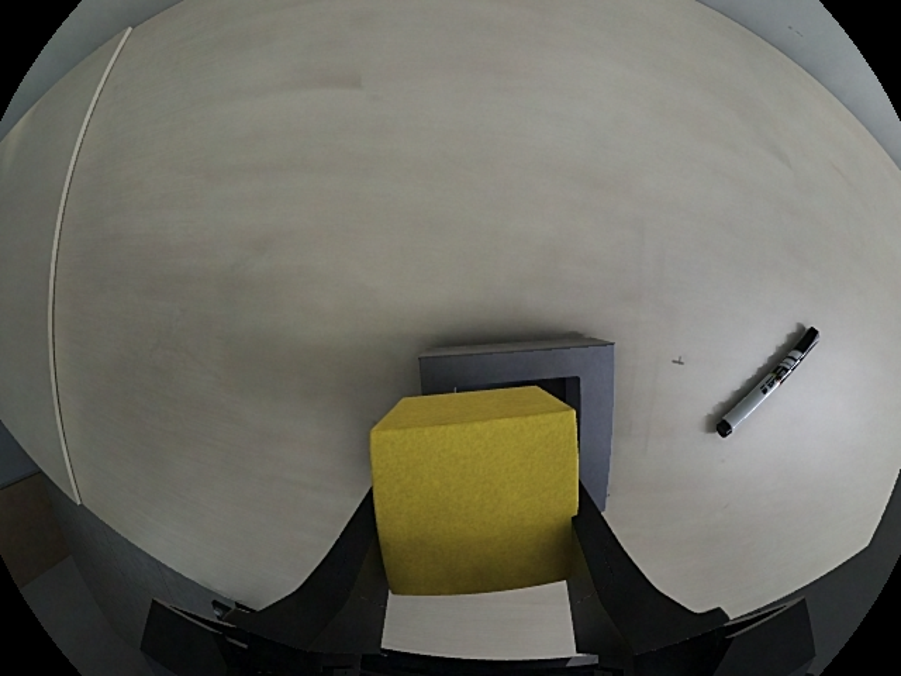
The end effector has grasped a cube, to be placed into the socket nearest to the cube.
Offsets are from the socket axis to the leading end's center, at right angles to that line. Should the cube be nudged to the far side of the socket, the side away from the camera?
Yes
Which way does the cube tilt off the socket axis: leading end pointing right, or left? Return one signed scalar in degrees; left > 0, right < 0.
1
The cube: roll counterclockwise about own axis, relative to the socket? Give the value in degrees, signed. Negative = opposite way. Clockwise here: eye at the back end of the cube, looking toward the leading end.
2
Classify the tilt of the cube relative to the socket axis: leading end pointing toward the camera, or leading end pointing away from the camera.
Away
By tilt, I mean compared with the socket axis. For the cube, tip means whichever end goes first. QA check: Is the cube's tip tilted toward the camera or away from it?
The tip is tilted 5° away from the camera.
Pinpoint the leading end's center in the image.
(474, 456)
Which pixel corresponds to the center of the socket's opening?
(519, 441)
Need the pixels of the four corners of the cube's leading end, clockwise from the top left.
(399, 397), (538, 384), (543, 507), (414, 518)
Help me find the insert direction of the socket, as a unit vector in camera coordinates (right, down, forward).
[0.04, -0.09, 1.00]
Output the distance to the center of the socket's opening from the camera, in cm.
18.4 cm
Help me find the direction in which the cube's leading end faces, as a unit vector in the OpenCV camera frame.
[0.04, 0.01, 1.00]
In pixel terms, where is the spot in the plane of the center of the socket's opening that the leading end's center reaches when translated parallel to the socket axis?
(473, 438)
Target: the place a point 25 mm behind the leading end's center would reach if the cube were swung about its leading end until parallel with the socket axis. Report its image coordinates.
(476, 483)
